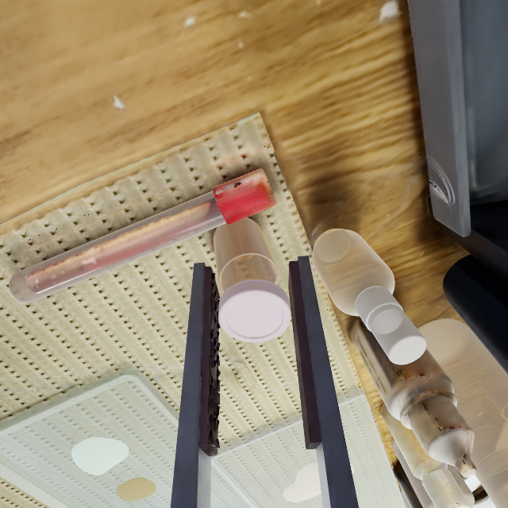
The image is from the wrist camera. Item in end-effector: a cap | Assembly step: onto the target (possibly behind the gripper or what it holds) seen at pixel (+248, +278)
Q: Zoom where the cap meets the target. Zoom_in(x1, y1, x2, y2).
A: zoom_in(170, 220, 320, 370)
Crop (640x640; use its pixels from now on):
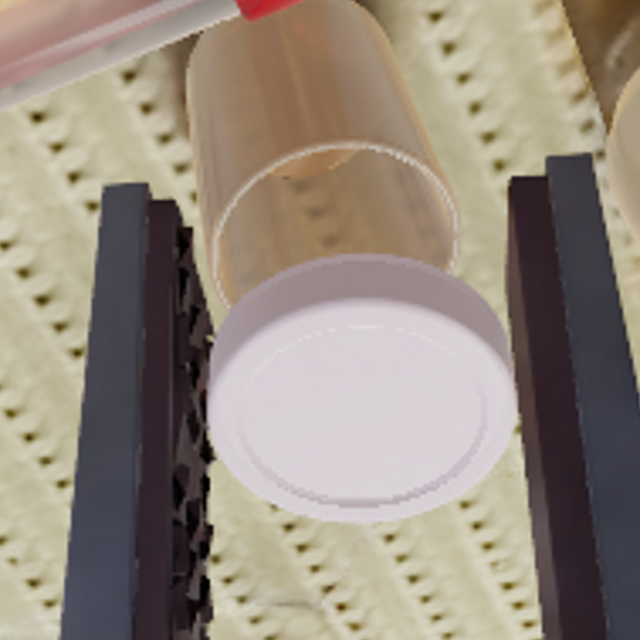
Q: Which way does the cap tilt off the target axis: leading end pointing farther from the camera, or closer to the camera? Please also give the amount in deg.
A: 3° closer
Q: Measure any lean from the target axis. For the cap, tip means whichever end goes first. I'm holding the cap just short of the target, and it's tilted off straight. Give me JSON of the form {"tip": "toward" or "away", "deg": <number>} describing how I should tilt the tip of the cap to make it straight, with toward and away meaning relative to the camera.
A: {"tip": "away", "deg": 3}
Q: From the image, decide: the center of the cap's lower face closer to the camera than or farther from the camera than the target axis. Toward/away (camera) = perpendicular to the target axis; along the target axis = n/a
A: Farther
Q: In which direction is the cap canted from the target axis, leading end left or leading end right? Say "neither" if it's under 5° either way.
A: Right
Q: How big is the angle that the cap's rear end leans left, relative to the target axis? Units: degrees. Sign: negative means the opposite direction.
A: +10
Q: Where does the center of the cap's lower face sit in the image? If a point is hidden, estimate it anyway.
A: (360, 368)
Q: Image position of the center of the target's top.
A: (336, 251)
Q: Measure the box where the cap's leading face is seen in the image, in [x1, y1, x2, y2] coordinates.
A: [209, 251, 511, 474]
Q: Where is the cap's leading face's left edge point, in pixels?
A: (213, 392)
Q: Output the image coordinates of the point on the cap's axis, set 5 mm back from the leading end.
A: (361, 414)
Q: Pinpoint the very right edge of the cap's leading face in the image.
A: (510, 344)
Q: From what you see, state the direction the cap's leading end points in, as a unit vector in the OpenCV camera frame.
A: [-0.01, -0.58, 0.82]
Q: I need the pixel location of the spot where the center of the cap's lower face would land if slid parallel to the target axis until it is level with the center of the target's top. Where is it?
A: (339, 291)
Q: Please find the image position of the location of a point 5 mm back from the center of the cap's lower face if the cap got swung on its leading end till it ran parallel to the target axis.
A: (371, 409)
